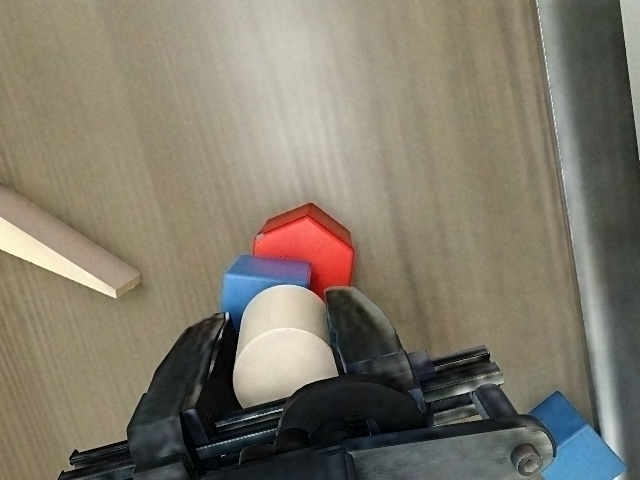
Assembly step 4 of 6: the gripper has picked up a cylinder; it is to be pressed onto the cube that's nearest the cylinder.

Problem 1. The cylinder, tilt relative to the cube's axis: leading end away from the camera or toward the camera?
Toward
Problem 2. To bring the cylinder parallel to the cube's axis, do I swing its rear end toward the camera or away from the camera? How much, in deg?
Toward, 6°
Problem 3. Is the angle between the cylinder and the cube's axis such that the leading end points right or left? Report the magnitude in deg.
Left, 7°
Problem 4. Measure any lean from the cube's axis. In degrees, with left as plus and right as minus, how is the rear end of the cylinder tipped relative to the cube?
-7°
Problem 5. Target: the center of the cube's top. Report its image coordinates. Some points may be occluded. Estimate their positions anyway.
[261, 321]
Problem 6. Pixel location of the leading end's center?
[285, 326]
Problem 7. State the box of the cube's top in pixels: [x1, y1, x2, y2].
[214, 271, 309, 370]
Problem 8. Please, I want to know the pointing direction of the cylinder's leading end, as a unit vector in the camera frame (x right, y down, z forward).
[-0.06, -0.31, 0.95]
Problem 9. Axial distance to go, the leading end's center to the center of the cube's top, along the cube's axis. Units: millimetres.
3.3 mm
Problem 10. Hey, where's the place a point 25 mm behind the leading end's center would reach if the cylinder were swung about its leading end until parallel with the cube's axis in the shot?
[277, 360]
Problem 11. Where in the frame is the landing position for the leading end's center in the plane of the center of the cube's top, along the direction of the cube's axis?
[286, 323]
